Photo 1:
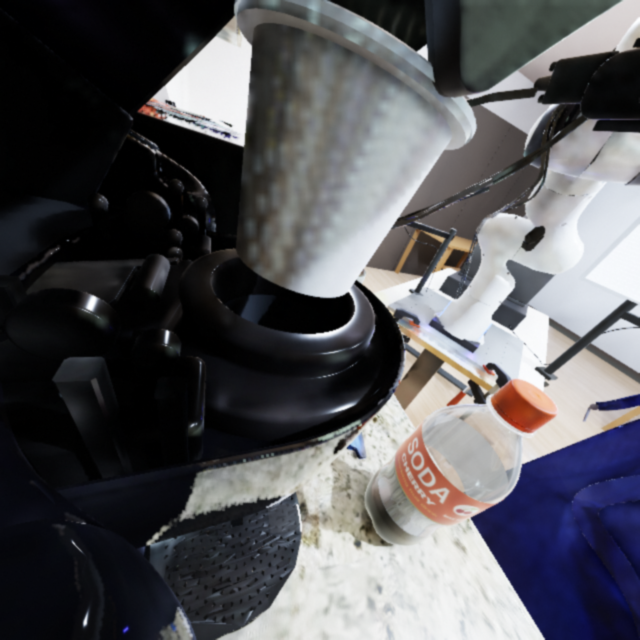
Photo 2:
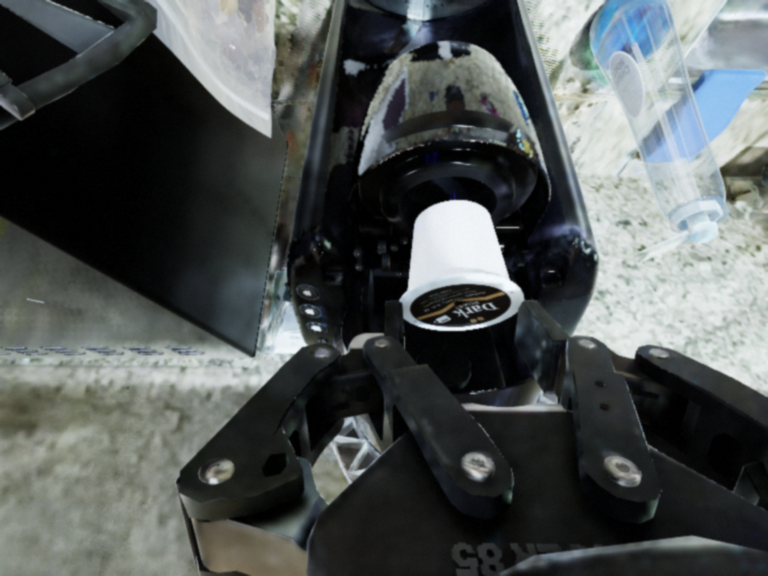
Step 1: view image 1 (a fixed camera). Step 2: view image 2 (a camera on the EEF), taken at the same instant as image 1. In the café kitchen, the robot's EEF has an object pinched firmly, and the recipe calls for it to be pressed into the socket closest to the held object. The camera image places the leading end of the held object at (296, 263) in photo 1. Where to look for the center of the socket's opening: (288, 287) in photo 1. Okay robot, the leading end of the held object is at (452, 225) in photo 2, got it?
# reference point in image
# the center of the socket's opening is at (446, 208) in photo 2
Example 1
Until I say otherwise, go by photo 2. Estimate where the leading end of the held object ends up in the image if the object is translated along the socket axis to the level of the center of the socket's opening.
(450, 208)
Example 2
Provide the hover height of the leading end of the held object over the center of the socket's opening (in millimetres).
10
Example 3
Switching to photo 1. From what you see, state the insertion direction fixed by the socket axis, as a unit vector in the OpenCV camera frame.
[-0.28, 0.78, 0.55]
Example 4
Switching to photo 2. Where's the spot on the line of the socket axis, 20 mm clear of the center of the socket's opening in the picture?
(448, 244)
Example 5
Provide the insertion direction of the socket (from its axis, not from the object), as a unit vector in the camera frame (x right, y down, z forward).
[0.02, -0.92, 0.39]
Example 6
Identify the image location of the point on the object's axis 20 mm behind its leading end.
(455, 261)
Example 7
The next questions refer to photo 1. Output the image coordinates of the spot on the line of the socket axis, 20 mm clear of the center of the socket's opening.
(302, 228)
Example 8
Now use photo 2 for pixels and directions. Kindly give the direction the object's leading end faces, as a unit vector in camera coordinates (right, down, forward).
[0.00, -0.88, 0.47]
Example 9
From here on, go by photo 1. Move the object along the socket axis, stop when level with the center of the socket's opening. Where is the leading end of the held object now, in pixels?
(289, 290)
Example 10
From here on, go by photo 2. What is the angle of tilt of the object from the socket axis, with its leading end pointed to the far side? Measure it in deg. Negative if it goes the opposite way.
5
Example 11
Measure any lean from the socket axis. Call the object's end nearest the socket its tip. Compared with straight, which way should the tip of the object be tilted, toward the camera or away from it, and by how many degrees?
Toward the camera, 5°
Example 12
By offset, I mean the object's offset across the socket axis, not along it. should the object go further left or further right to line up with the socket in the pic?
further left
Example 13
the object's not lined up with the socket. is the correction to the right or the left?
to the left
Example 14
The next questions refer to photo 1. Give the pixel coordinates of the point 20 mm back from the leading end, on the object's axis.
(321, 196)
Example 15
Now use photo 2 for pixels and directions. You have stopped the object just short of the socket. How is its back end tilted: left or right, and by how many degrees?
Right, 2°
